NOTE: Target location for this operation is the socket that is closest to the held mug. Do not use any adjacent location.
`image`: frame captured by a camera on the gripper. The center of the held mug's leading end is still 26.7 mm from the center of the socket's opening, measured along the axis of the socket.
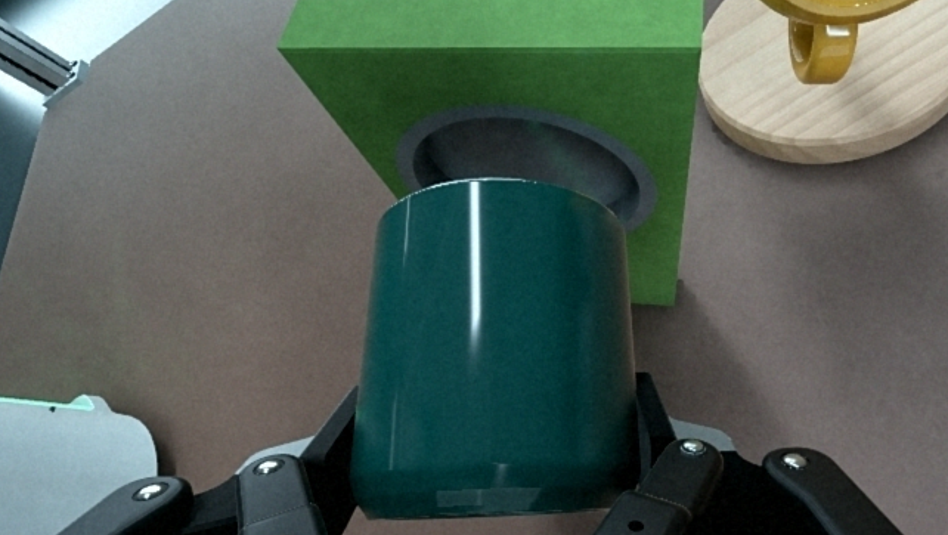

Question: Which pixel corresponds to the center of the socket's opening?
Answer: (527, 190)
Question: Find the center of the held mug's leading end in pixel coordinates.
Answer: (504, 243)
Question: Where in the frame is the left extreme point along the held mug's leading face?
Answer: (377, 237)
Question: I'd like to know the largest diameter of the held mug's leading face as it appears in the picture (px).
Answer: 249 px
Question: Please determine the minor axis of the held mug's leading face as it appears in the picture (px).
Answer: 113 px
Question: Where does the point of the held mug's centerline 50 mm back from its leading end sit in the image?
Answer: (501, 415)
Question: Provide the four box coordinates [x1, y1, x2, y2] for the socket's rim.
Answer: [413, 117, 640, 240]
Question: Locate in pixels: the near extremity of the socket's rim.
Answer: (541, 122)
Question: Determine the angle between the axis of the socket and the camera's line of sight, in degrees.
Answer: 60°
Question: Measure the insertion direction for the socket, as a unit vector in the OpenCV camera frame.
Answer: [0.11, -0.91, 0.41]
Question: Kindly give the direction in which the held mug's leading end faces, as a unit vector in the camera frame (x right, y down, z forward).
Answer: [-0.04, -0.90, 0.43]
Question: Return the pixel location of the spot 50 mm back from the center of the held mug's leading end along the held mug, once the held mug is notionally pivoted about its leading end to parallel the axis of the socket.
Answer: (472, 414)
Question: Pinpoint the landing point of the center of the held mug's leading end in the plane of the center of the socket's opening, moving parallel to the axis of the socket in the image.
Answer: (518, 168)
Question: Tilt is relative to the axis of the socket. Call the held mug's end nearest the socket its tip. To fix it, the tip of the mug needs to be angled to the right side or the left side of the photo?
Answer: It needs to be angled to the right side.
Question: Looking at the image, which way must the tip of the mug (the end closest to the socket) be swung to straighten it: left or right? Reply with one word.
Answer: right
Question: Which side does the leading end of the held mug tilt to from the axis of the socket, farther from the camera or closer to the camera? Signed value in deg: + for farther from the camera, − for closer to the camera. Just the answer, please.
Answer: 3
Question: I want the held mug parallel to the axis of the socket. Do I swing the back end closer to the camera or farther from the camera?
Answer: Farther
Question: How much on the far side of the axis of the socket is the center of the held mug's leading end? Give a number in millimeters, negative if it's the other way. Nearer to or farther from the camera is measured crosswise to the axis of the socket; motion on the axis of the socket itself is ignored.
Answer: -12.4
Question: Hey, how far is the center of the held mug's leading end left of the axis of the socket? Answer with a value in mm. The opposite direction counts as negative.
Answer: 4.1
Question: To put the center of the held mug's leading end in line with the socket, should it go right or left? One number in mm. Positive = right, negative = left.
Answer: 4.1
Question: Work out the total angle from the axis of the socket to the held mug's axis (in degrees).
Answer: 9°
